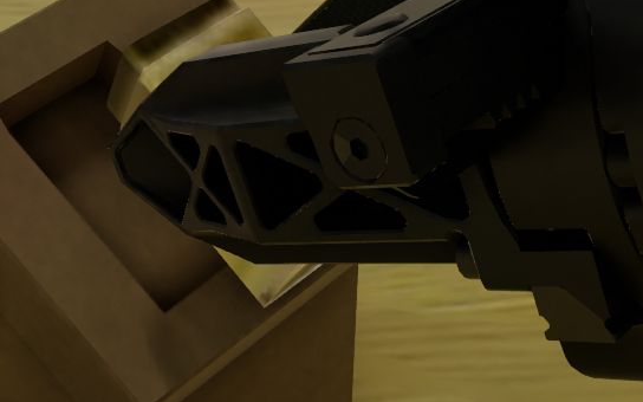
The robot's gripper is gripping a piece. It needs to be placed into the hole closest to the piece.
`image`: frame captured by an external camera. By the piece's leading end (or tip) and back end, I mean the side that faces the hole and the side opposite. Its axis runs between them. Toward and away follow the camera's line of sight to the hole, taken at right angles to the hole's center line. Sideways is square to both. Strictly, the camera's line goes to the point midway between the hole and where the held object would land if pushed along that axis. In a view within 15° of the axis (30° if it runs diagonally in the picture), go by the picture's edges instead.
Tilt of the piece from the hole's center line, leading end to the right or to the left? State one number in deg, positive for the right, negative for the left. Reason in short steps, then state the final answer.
Leading end at (233, 176)
10 mm back along its center line: (249, 149)
If it were straight, that would be at (249, 150)
The difference has a component of 1.0 px to the left
At about 6.62 px/mm, that's 1.0 / 6.62 = 0.2 mm
Its back end leans asin(0.2 / 10) = 1° that way, so its leading end points to the right
Final answer: 1
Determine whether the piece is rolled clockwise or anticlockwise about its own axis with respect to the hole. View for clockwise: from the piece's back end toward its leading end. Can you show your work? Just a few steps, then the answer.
Across its leading end, its midline runs from (154, 81) to (312, 273)
Matched to the hole, that would run from (151, 83) to (315, 271)
So it's rolled about 2° clockwise
Final answer: clockwise
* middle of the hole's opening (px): (136, 171)
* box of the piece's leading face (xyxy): [101, 52, 360, 309]
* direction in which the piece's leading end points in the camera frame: [-0.38, 0.38, 0.84]
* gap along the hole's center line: 8.8 mm
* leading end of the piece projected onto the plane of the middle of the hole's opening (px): (219, 198)
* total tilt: 1°
